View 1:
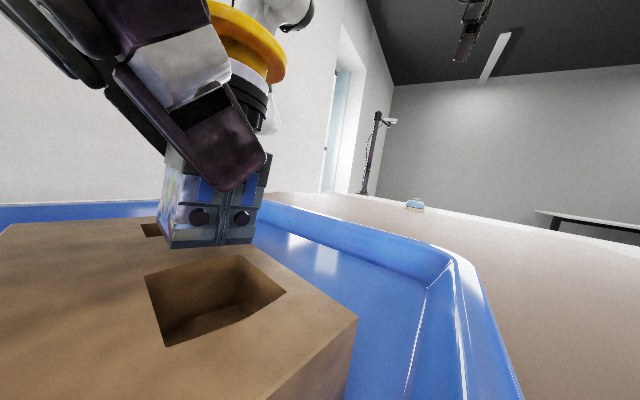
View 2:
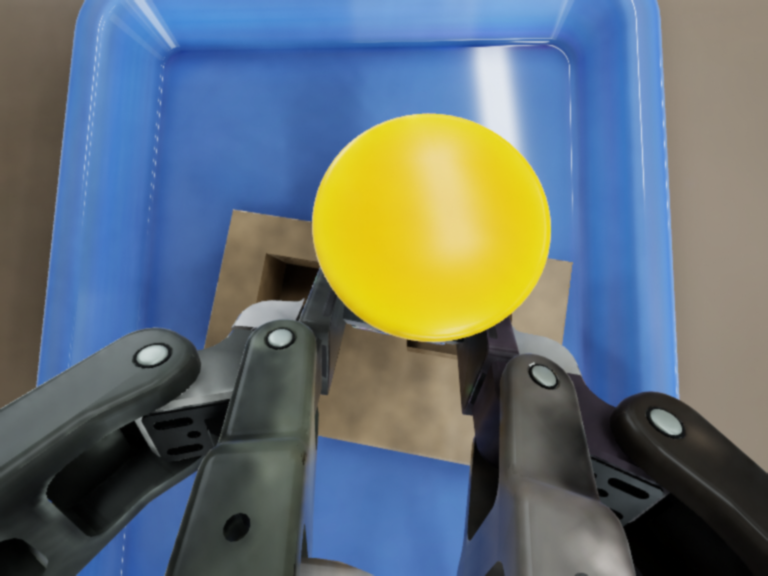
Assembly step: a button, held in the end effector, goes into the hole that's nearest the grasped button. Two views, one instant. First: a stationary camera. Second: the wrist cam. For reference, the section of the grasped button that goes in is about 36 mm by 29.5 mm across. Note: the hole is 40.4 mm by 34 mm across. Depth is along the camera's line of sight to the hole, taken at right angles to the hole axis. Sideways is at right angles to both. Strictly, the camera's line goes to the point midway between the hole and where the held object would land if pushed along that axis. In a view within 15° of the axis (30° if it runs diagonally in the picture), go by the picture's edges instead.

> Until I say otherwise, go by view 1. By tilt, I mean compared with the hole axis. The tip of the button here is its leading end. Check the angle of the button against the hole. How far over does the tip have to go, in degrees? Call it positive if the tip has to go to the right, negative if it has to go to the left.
+6.6°

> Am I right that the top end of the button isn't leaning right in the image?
No

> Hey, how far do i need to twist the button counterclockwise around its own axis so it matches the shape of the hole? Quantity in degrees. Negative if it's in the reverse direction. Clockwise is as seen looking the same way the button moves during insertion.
+1.3

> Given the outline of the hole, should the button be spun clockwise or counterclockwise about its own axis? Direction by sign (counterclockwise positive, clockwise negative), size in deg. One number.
+1.3

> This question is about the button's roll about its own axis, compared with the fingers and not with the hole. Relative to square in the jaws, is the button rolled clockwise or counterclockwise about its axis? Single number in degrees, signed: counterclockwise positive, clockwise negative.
-3.5

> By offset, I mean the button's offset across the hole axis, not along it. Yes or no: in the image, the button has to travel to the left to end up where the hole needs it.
No

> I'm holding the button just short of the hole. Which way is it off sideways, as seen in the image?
Left.

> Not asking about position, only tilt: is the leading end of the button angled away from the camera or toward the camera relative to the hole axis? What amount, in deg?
toward, 0.1°

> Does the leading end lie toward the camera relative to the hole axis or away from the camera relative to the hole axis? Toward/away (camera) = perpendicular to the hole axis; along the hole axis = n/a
away

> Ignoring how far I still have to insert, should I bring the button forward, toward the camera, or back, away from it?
I should bring it forward.
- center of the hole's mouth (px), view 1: (216, 284)
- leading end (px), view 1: (203, 232)
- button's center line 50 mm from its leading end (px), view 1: (227, 113)
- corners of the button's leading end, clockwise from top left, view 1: (155, 219), (222, 221), (254, 246), (171, 252)
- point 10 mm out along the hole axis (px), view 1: (218, 257)
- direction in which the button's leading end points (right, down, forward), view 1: [-0.23, 0.97, 0.08]
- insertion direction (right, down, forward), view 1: [-0.14, 0.98, 0.13]
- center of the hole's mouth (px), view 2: (459, 315)
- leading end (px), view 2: (404, 298)
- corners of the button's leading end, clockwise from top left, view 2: (365, 253), (457, 271), (445, 346), (349, 327)
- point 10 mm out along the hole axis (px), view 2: (463, 315)
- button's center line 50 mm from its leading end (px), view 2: (416, 263)
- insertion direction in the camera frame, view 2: [0.05, 0.09, 0.99]
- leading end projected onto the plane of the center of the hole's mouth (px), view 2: (404, 300)
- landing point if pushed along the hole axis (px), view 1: (202, 258)
